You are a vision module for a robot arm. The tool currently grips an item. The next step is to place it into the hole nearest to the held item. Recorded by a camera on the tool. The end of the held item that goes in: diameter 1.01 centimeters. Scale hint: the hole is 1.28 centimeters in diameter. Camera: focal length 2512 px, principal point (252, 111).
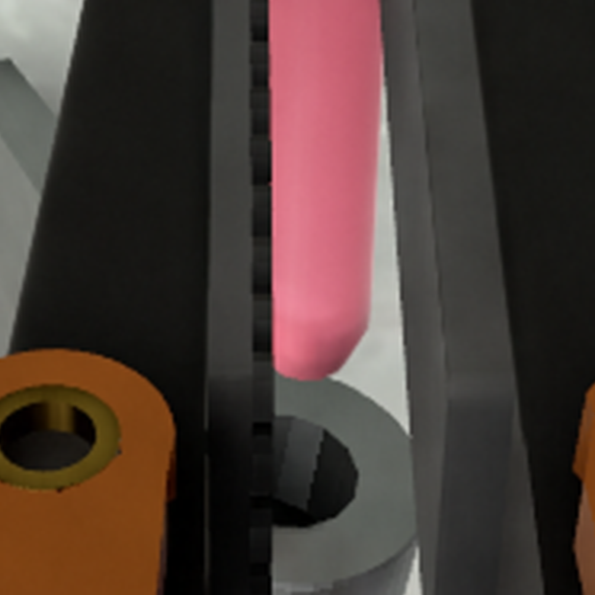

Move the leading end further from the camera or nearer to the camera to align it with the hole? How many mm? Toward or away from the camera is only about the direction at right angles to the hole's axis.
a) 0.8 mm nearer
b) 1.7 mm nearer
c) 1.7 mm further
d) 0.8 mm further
b

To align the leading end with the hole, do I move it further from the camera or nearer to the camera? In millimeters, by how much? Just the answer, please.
1.7 mm nearer

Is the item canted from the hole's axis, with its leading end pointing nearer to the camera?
No

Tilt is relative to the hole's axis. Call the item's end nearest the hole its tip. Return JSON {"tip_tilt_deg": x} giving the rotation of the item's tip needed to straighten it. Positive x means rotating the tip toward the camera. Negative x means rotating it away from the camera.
{"tip_tilt_deg": 5}

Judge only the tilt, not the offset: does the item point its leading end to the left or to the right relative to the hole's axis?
Right
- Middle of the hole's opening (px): (282, 469)
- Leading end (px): (306, 348)
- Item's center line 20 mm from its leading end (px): (318, 166)
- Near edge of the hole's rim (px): (269, 526)
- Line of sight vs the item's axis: 42°
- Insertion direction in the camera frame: [-0.14, 0.78, 0.61]
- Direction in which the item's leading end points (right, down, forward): [-0.03, 0.74, 0.67]
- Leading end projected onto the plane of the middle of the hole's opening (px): (283, 454)
